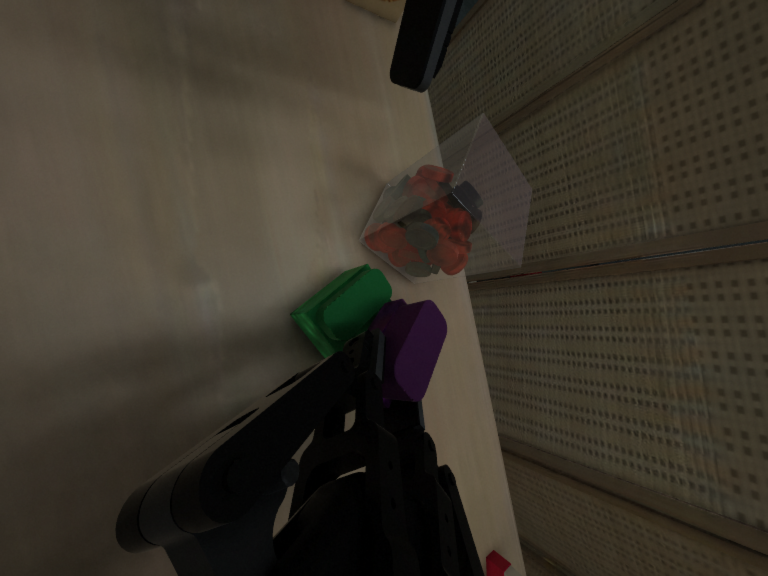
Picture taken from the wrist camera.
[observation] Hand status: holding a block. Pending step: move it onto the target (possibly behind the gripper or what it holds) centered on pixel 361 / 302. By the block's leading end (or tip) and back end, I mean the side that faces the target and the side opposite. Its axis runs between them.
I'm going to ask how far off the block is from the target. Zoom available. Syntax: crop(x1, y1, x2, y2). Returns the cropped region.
crop(210, 220, 470, 480)
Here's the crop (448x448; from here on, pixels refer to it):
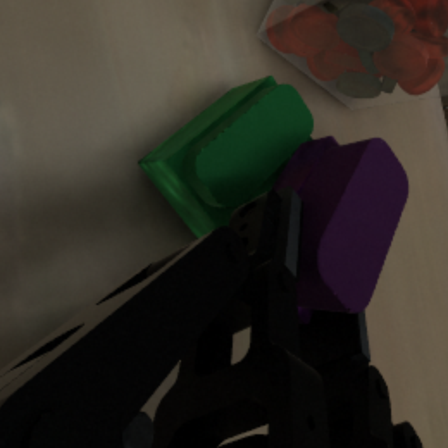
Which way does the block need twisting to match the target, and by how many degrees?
Clockwise, 5°
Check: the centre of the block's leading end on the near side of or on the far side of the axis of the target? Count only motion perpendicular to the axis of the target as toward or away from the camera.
Far side
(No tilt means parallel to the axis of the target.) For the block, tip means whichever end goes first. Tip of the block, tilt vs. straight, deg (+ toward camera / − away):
9°
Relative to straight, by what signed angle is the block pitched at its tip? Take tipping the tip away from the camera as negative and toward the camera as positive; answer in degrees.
+9°
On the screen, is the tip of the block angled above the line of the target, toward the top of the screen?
No
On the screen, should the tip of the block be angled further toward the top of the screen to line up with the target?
Yes
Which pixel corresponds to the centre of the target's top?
(260, 142)
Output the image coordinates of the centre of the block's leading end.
(288, 223)
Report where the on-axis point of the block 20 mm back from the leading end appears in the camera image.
(326, 219)
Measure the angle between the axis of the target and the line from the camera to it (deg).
31°
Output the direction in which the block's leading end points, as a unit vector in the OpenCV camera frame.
[-0.71, 0.23, 0.67]
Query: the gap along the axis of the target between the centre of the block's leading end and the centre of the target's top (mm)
8.1 mm
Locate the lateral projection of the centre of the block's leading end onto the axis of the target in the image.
(271, 141)
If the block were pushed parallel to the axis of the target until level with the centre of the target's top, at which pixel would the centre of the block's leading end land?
(277, 221)
